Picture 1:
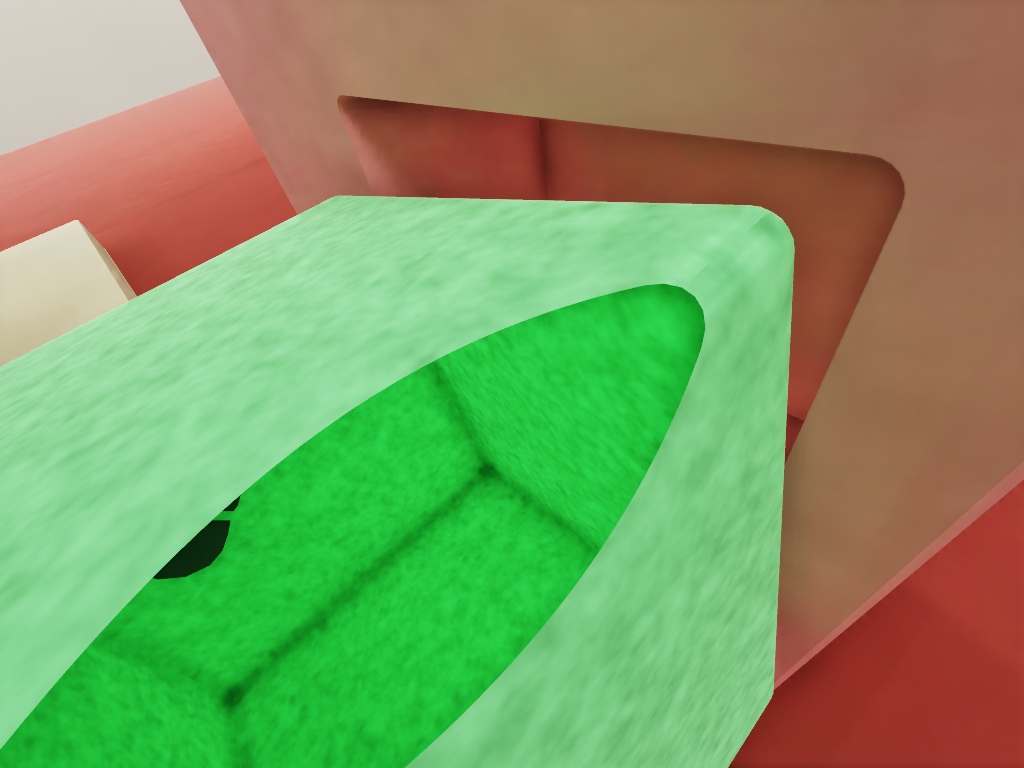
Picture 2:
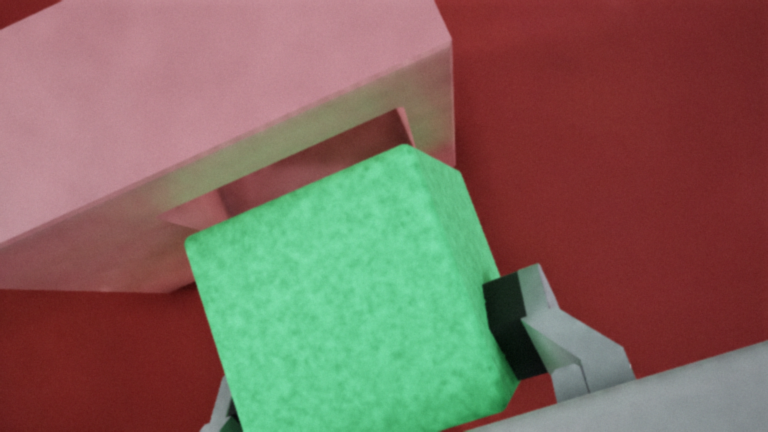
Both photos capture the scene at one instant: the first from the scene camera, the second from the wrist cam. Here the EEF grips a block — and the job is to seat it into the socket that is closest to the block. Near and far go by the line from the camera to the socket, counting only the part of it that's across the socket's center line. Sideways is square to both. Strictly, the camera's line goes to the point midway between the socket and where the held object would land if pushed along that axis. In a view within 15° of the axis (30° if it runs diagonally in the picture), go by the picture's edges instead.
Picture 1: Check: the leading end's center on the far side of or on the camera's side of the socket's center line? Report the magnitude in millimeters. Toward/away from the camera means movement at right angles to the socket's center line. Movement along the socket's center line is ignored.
0.3 mm to the camera's side
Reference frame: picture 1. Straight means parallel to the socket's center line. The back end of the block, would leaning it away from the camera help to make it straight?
No
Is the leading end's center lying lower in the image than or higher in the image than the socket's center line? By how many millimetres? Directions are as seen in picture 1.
5.7 mm lower
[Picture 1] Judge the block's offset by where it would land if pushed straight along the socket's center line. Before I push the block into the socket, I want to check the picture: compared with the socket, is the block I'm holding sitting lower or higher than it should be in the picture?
lower
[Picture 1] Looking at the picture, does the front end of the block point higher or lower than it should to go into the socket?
lower
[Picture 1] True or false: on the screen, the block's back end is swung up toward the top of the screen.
True
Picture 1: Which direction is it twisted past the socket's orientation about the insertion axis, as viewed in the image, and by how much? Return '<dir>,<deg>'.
counterclockwise,11.7
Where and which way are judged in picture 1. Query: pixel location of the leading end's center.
[545, 420]
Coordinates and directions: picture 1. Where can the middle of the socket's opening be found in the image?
[543, 360]
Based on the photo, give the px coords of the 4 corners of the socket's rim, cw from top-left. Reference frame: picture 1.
[332, 94], [922, 160], [726, 592], [459, 404]
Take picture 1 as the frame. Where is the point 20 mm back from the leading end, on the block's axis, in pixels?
[413, 536]
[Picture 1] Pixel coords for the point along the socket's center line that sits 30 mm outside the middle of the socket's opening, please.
[349, 532]
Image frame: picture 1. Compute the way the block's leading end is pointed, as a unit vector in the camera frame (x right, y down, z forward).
[0.73, -0.59, 0.36]
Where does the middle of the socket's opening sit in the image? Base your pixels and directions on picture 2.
[306, 184]
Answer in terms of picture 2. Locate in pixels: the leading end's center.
[335, 199]
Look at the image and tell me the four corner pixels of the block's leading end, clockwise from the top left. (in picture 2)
[178, 238], [407, 139], [459, 168], [286, 239]
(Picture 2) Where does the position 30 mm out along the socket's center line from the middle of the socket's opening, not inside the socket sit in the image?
[352, 295]
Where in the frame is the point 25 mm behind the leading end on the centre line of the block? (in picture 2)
[368, 293]
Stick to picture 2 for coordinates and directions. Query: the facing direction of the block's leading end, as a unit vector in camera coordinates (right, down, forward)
[-0.34, -0.93, 0.14]
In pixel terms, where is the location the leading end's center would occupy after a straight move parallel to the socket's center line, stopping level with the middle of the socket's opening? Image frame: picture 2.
[326, 179]
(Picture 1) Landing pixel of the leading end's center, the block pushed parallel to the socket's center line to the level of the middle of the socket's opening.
[574, 392]
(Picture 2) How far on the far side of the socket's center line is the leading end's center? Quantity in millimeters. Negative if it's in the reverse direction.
2.5
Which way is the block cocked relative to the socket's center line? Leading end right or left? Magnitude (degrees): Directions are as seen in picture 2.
3.3° right
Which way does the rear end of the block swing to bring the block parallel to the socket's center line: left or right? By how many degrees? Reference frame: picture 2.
3.3° right
